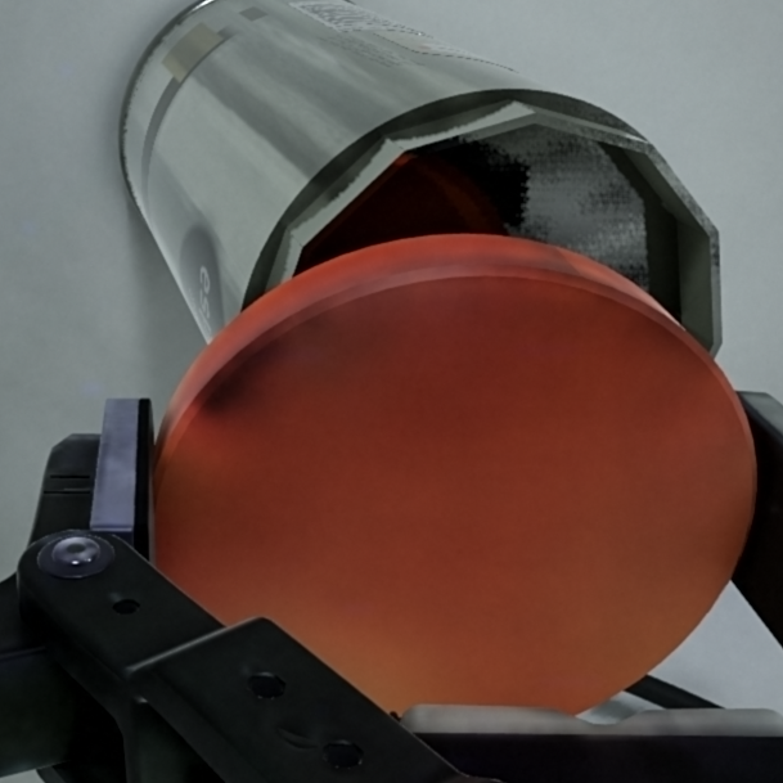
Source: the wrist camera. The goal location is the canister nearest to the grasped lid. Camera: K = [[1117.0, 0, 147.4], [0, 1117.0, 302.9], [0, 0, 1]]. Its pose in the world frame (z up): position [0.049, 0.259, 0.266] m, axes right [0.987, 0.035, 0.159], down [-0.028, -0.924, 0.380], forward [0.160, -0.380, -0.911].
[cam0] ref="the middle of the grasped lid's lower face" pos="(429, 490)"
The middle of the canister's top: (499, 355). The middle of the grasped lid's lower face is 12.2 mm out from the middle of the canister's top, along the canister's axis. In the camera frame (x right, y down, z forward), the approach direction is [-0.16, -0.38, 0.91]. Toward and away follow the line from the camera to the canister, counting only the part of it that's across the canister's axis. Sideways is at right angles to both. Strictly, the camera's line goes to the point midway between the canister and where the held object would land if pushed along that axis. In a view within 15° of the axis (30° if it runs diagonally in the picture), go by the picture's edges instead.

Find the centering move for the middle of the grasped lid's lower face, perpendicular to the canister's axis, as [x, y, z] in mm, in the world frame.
[13.6, 13.9, 0.0]

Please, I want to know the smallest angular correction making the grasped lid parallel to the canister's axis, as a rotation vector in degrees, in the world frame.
[-5, 10, 0]

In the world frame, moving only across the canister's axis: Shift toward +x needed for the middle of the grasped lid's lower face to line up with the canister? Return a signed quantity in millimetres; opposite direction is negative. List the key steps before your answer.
Move to the right ≈ 19.4 mm, along [0.73, 0.68, 0.00]
Move further from the camera ≈ -0.9 mm, along [0.68, -0.73, 0.00]
x: 19.4 × 0.73 + -0.9 × 0.68 = 13.6 mm
So: 13.6

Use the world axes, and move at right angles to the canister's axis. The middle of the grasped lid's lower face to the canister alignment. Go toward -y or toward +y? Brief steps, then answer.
Move to the right ≈ 19.4 mm, along [0.73, 0.68, 0.00]
Move further from the camera ≈ -0.9 mm, along [0.68, -0.73, 0.00]
y: 19.4 × 0.68 + -0.9 × -0.73 = 13.8 mm
So: +y

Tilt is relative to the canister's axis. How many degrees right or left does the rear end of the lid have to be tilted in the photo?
10° right.

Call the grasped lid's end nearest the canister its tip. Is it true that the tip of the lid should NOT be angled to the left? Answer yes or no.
no

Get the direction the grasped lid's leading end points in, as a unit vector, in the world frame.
[0.17, 0.09, -0.98]

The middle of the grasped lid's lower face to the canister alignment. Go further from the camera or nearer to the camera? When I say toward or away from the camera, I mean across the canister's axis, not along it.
nearer
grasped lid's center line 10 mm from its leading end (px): (446, 538)
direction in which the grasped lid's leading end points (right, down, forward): [0.01, -0.46, 0.89]
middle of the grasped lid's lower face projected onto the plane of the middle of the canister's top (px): (397, 445)
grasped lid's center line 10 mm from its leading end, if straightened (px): (460, 532)
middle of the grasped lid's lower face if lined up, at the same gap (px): (540, 394)
